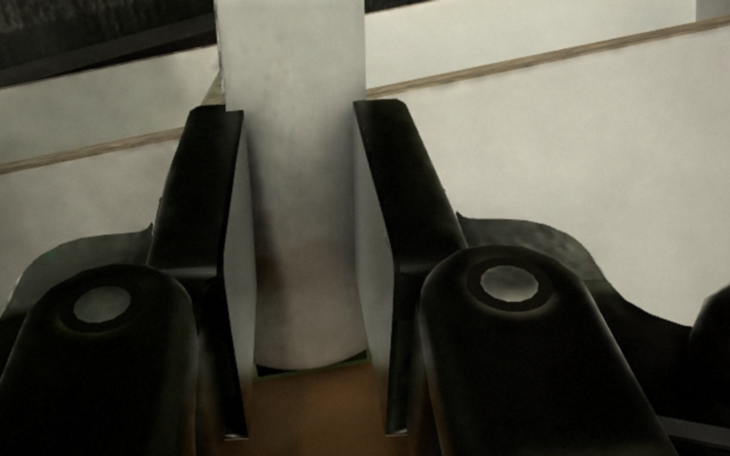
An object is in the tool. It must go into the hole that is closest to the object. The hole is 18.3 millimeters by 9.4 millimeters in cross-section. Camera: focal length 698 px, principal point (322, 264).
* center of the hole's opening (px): (308, 352)
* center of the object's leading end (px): (308, 364)
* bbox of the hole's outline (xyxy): [249, 329, 369, 378]
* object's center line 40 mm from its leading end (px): (292, 82)
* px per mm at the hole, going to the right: 6.4
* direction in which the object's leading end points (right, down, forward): [0.04, 0.93, 0.35]
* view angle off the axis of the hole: 61 degrees
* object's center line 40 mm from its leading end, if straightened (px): (255, 87)
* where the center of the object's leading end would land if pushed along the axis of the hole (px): (310, 376)
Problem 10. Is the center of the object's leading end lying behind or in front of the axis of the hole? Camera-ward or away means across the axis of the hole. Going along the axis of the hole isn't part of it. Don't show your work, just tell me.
in front
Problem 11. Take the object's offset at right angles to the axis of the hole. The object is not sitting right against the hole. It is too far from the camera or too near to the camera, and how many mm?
Too near to the camera, by 7.2 mm.
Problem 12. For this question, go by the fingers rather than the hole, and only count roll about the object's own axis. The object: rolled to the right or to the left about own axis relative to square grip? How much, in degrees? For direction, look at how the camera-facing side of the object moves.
right, 8 degrees
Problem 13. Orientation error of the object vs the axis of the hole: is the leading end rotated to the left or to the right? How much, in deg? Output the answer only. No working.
left, 7 degrees
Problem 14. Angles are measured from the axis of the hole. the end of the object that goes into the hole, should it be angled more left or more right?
right
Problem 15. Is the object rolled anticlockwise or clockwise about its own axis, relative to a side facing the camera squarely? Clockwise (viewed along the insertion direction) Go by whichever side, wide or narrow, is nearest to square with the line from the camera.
anticlockwise
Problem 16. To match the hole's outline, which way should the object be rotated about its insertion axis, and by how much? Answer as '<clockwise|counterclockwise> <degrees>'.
clockwise 7
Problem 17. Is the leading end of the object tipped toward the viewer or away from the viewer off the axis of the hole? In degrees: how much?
toward, 1 degree
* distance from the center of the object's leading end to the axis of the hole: 7.2 mm
